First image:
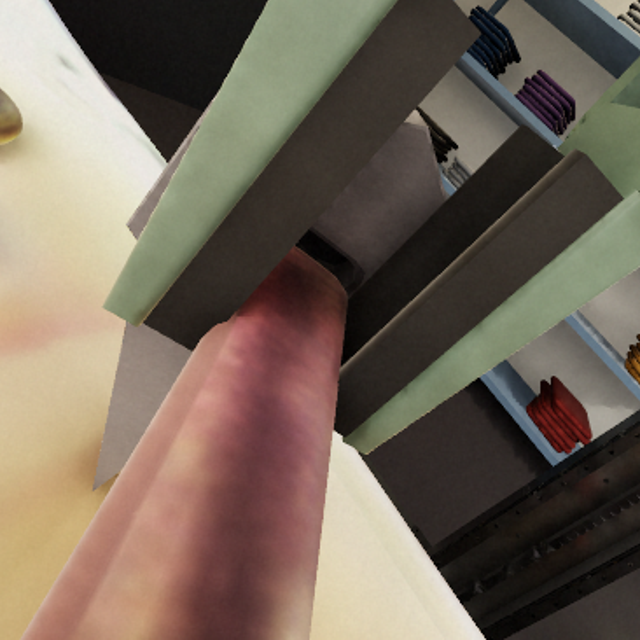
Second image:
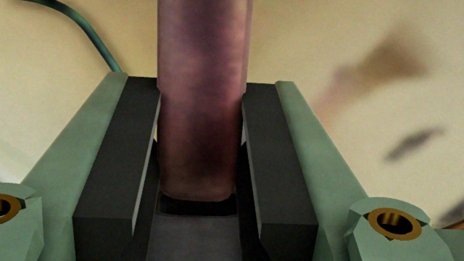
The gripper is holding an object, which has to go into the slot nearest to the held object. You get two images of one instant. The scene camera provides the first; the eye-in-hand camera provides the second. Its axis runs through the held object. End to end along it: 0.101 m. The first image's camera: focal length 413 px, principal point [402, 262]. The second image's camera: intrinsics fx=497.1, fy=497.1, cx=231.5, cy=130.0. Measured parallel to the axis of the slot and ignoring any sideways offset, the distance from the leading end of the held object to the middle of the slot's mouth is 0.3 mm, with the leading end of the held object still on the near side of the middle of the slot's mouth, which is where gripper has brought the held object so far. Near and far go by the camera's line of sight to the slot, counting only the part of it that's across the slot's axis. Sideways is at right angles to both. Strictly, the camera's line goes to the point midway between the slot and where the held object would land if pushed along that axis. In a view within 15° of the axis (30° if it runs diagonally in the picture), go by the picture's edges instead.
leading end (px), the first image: [301, 268]
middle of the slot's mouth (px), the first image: [308, 257]
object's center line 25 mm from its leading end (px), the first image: [273, 356]
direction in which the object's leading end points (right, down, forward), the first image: [-0.06, -0.46, 0.88]
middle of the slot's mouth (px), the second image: [200, 203]
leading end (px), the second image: [199, 195]
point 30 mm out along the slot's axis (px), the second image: [205, 80]
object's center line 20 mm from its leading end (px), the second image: [202, 118]
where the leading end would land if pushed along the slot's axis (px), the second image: [199, 196]
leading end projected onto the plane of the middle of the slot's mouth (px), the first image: [301, 268]
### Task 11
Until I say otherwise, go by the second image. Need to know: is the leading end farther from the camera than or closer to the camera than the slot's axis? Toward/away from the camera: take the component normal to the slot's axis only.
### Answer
farther
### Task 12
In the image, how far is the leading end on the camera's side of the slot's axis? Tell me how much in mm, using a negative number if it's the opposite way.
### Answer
-3
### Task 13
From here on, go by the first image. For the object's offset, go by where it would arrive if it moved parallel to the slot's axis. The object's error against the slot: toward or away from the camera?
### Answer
Away
